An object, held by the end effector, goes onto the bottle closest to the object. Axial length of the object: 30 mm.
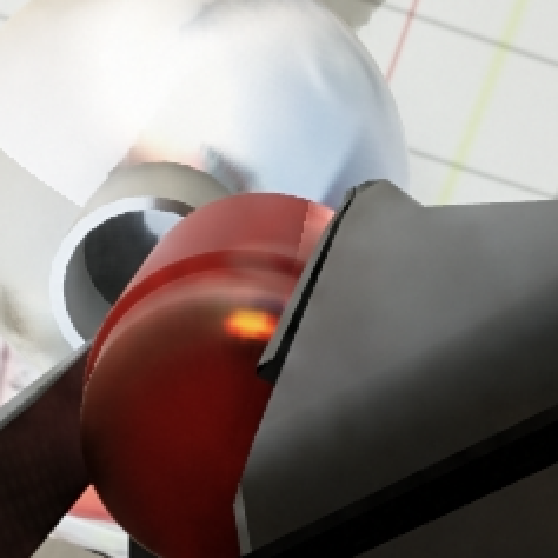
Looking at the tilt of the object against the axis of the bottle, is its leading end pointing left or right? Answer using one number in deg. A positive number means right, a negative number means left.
6

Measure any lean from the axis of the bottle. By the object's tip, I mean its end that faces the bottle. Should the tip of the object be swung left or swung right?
It should be swung left.

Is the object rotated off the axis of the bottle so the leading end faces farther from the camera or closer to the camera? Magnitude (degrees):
0°

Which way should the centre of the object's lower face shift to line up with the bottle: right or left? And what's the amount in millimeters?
13.3 mm left
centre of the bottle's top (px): [149, 291]
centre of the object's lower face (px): [268, 315]
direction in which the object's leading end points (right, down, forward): [0.09, -0.26, 0.96]
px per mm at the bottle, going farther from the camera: 8.3

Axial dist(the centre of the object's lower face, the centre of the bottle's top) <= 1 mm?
no
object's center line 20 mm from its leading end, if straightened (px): [269, 401]
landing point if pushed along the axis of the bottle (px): [268, 294]
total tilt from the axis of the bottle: 6°
